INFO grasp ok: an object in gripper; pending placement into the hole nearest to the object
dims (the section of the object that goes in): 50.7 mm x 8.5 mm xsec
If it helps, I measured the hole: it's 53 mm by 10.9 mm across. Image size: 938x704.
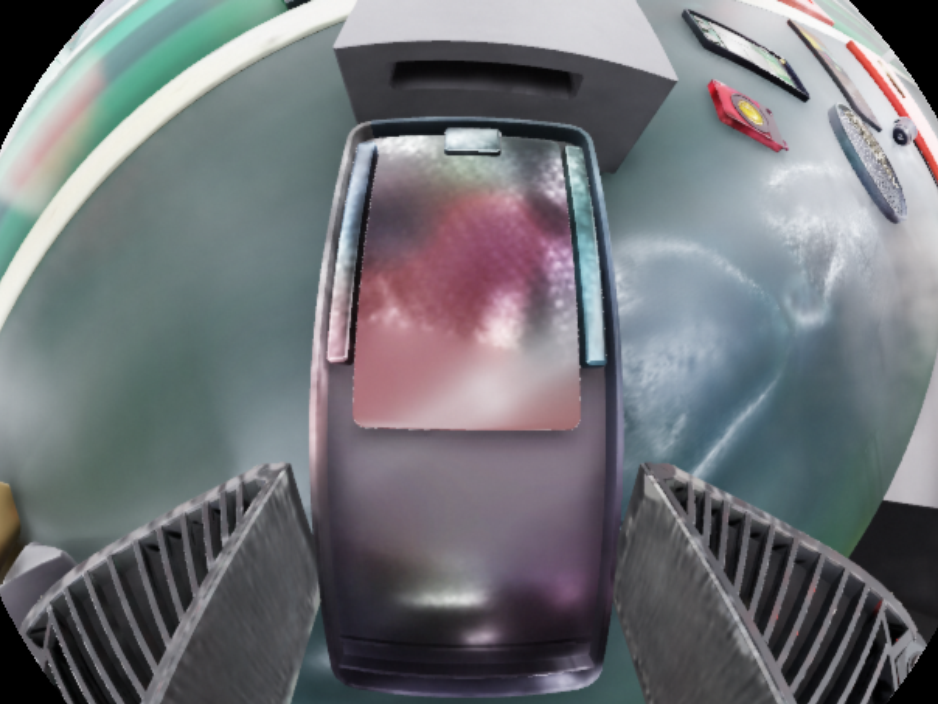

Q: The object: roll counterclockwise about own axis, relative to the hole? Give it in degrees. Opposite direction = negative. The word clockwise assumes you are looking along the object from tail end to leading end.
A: 1.6
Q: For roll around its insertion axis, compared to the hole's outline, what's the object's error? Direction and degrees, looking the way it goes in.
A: Counterclockwise 1.6°
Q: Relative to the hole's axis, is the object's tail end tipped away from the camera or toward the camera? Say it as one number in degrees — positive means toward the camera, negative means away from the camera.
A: 1.5
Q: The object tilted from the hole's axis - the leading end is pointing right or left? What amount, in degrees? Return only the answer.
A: 0.4° left
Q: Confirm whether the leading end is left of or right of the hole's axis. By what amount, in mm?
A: 3.0 mm left
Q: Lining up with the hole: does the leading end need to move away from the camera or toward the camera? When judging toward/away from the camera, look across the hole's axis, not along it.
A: Away
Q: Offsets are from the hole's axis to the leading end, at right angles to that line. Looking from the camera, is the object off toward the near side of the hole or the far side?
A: Near side
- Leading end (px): (470, 129)
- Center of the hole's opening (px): (484, 76)
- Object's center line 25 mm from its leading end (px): (467, 224)
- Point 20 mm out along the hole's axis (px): (483, 123)
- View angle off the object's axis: 44.7°
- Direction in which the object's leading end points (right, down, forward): [0.01, -0.99, 0.12]
